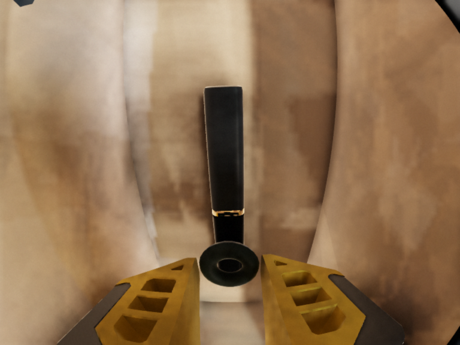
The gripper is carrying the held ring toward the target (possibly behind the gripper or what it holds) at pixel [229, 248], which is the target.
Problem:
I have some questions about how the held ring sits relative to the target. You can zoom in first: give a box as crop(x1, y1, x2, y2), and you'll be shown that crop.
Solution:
crop(150, 140, 310, 300)
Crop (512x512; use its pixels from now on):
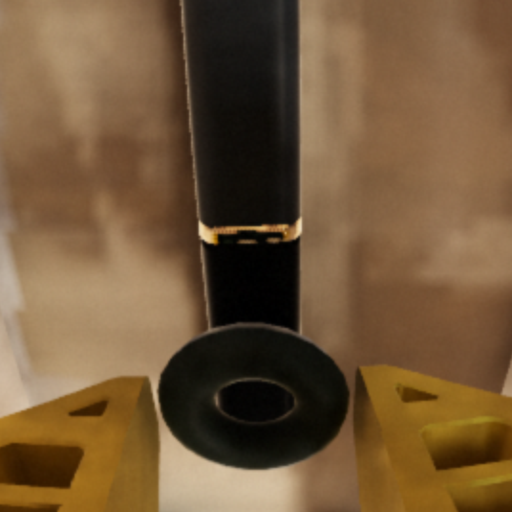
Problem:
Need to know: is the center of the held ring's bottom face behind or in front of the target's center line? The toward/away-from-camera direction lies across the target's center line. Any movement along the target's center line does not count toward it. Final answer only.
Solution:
In front
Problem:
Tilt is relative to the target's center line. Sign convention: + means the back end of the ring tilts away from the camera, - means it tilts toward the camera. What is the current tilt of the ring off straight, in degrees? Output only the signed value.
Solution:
-1.8
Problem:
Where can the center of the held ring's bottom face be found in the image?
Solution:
[254, 386]
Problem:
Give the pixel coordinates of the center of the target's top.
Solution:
[255, 348]
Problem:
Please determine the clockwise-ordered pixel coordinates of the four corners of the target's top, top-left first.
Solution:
[201, 230], [298, 227], [297, 435], [221, 437]
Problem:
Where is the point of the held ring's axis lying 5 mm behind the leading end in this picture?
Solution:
[254, 411]
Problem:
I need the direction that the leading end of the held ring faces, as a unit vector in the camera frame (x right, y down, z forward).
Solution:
[-0.02, -0.36, 0.93]
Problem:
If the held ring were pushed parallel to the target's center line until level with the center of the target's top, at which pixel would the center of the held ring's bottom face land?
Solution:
[252, 333]
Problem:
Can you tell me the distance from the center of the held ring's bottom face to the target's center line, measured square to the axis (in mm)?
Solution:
3 mm
